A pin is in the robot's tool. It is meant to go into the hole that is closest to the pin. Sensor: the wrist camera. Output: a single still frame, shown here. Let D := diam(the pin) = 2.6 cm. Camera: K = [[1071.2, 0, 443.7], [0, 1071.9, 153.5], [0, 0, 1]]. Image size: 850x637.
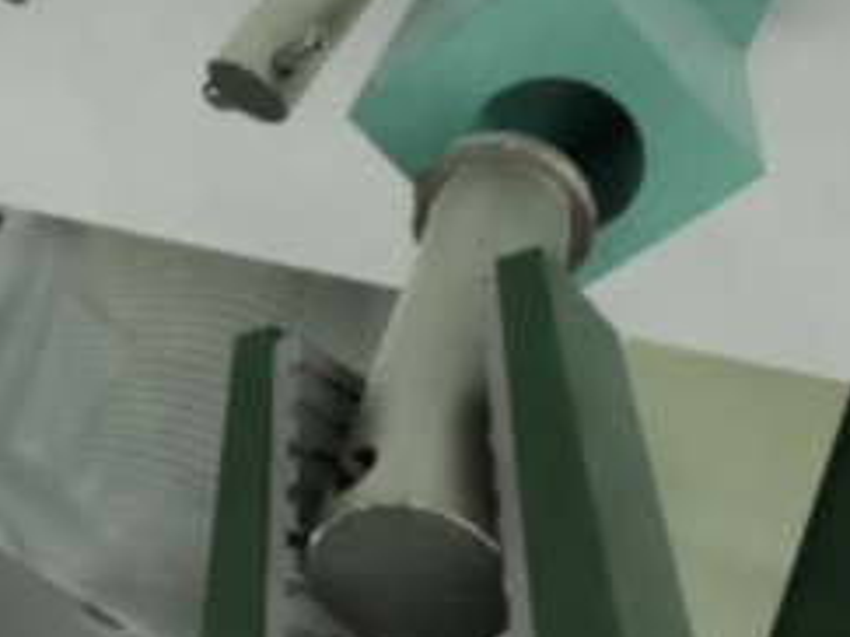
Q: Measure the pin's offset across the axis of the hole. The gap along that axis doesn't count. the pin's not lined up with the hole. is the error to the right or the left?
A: to the left
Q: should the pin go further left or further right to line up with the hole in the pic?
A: further right
